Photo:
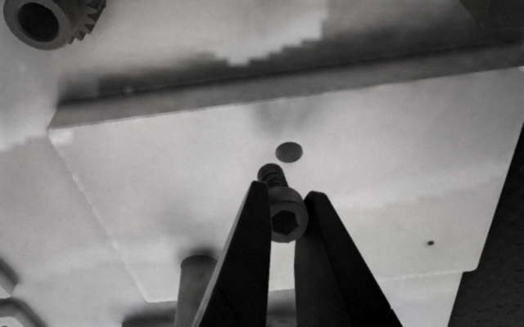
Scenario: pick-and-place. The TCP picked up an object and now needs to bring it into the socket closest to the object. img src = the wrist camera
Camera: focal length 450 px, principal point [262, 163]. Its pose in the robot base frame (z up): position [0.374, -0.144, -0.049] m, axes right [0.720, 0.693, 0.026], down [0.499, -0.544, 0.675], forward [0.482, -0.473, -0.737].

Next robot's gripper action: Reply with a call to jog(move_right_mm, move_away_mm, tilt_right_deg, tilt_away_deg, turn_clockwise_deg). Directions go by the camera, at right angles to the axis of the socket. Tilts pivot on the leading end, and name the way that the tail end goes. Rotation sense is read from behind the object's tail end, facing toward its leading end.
jog(6.6, 2.1, -7, 18, 0)
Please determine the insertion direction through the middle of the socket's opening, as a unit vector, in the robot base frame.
[0.00, 0.00, -1.00]
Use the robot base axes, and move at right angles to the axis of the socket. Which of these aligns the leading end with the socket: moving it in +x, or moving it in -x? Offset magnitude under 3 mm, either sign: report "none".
+x
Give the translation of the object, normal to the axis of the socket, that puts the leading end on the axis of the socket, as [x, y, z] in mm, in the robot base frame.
[5.9, 3.6, 0.0]
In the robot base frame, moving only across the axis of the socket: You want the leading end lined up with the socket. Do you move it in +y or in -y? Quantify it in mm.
+y, 4 mm
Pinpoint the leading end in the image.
[270, 174]
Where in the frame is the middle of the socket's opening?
[289, 152]
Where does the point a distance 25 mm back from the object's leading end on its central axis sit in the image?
[282, 215]
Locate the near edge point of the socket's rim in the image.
[288, 142]
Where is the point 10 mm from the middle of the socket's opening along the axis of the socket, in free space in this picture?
[291, 173]
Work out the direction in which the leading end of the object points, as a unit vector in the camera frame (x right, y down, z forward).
[-0.11, -0.40, 0.91]
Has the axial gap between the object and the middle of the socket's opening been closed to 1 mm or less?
no
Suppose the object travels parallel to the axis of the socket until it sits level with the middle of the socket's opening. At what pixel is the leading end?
[268, 149]
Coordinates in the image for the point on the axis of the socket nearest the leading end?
[291, 177]
